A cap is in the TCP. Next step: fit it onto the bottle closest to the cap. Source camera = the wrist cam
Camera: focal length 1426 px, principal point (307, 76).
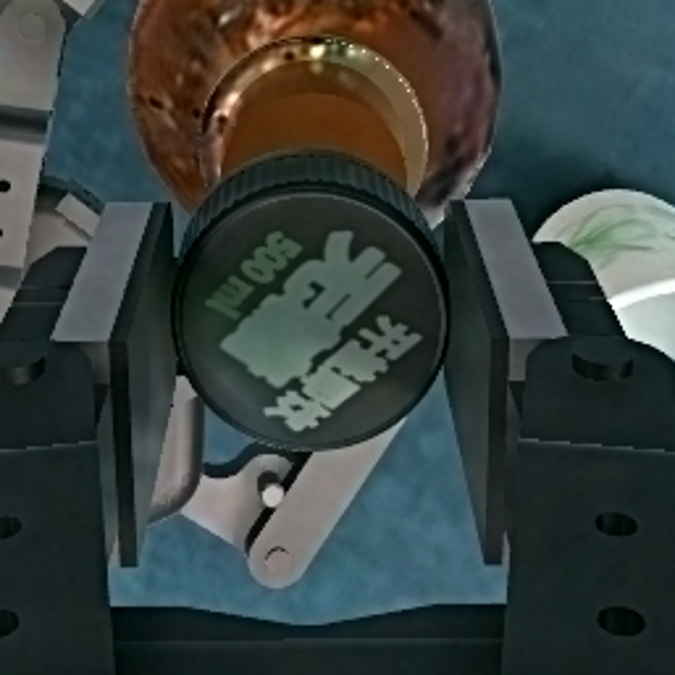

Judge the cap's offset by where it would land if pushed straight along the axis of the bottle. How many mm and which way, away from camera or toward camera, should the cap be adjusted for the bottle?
2.5 mm toward the camera.

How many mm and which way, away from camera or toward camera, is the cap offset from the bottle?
2.5 mm away from the camera.

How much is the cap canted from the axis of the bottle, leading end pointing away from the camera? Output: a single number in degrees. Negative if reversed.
7

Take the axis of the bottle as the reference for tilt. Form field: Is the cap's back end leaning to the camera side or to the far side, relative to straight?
The back end leans 7° to the camera side.

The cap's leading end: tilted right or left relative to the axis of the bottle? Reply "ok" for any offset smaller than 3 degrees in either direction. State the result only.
ok

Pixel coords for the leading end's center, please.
(308, 275)

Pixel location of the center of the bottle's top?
(313, 182)

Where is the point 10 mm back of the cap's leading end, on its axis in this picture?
(308, 302)

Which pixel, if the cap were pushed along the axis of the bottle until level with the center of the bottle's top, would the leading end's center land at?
(314, 200)

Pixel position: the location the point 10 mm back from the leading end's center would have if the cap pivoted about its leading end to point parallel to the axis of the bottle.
(305, 312)
